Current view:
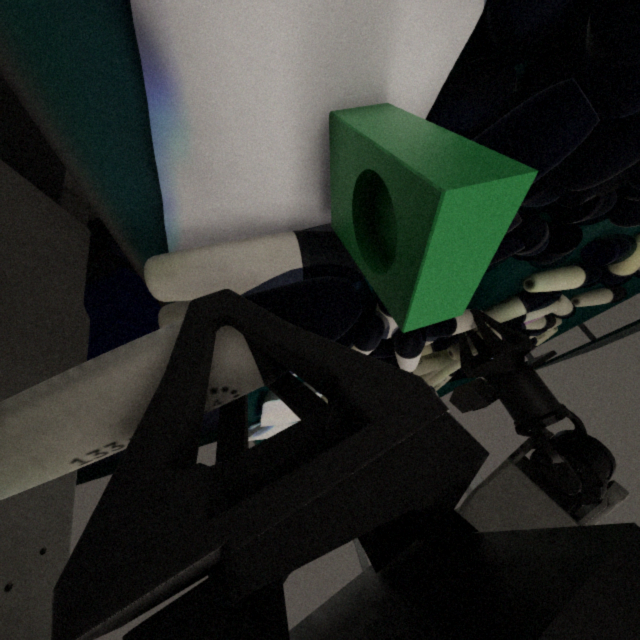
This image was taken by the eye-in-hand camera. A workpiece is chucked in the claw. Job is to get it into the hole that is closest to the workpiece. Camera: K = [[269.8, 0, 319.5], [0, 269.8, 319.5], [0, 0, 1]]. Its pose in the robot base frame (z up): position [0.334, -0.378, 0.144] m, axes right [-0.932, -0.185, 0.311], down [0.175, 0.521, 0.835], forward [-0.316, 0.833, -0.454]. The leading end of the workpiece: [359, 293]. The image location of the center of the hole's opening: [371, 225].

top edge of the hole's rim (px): [360, 173]
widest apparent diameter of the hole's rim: 107 px
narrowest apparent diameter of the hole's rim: 43 px
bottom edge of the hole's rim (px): [381, 275]
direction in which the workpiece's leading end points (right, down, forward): [0.86, -0.39, 0.32]
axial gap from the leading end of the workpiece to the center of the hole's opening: 6.9 mm
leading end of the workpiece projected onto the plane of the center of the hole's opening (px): [372, 289]
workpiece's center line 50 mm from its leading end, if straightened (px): [252, 322]

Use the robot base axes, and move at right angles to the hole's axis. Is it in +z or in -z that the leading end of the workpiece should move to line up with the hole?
-z

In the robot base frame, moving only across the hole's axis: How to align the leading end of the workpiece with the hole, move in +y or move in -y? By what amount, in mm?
-y, 26.1 mm

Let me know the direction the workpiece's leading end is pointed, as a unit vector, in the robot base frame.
[-0.97, -0.10, -0.21]

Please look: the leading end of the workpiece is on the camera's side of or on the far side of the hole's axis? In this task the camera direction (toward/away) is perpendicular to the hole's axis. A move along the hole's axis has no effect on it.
far side

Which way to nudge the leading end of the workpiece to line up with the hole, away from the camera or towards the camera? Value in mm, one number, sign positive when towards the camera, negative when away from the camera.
13.1

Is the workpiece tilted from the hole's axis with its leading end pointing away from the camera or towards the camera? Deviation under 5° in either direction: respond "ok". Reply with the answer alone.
away

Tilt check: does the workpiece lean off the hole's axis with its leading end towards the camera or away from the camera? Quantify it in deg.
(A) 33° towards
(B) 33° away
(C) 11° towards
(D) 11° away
D

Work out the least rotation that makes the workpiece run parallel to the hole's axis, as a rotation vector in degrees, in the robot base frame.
[-2, 12, 5]

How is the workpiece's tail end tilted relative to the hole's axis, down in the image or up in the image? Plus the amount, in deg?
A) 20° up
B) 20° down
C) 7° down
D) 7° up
C

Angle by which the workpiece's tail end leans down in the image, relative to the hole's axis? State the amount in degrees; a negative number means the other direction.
7
